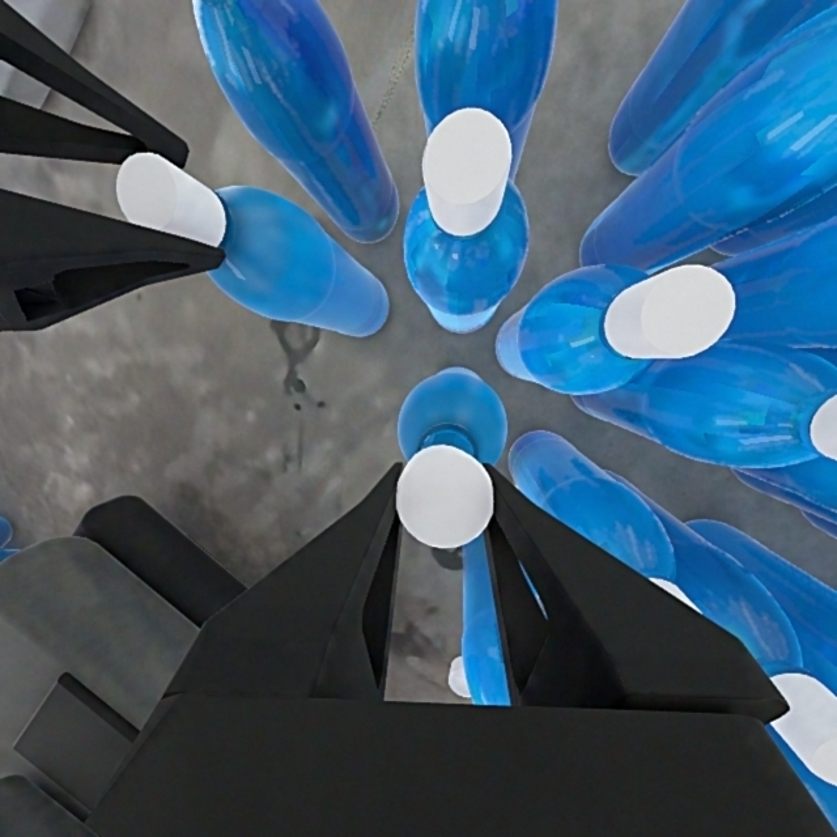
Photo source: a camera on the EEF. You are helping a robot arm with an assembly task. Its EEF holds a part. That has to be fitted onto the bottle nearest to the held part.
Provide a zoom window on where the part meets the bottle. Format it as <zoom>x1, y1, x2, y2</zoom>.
<zoom>380, 410, 540, 570</zoom>
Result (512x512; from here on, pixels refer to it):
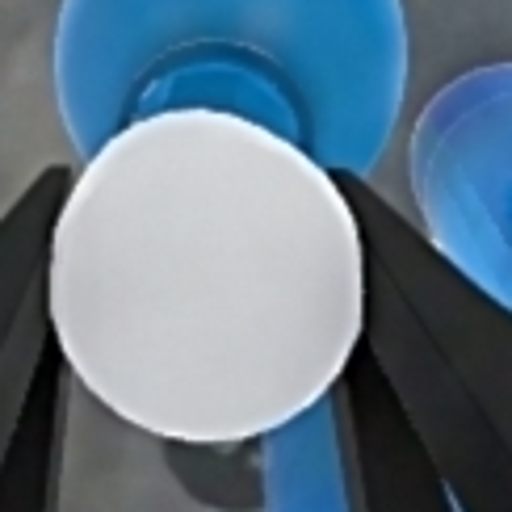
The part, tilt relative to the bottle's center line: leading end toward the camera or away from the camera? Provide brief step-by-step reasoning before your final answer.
Leading end at (195, 238)
20 mm back along its center line: (205, 275)
If it were straight, that would be at (181, 321)
The difference has a component of 45.7 px toward the camera
At about 9.23 px/mm, that's 45.7 / 9.23 = 5.0 mm
Its tail end leans asin(5.0 / 20) = 14° that way, so its leading end points away from the camera
So: Away
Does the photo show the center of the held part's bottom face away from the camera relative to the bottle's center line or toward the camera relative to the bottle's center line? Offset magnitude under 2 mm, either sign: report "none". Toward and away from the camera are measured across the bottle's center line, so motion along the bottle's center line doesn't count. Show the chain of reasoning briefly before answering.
Leading end at (195, 238), bottle at (205, 193)
Gap along the axis ≈ 15.3 mm
Pushed straight on, it lands at (202, 191)
Its miss has a component of 0.6 px toward the camera
Scale that way ≈ 6.93 px/mm
Offset = 0.6 / 6.93 = 0.1 mm
So: none
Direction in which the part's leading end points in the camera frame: [0.03, 0.04, 1.00]
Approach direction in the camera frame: [0.14, -0.19, 0.97]
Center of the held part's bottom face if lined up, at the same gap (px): (198, 239)
